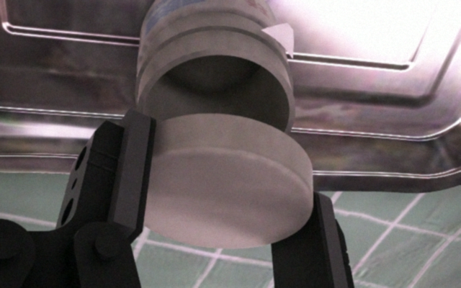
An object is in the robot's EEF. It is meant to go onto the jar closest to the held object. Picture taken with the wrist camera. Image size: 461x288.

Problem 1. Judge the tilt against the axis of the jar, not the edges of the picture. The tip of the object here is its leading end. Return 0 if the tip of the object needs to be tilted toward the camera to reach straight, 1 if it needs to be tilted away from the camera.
1
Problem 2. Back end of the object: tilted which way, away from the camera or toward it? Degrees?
Away from the camera, 12°
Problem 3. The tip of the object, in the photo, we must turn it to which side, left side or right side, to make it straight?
left
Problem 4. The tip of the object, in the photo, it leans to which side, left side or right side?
right
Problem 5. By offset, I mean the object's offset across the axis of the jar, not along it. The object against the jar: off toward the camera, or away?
away
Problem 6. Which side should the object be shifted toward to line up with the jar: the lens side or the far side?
the lens side
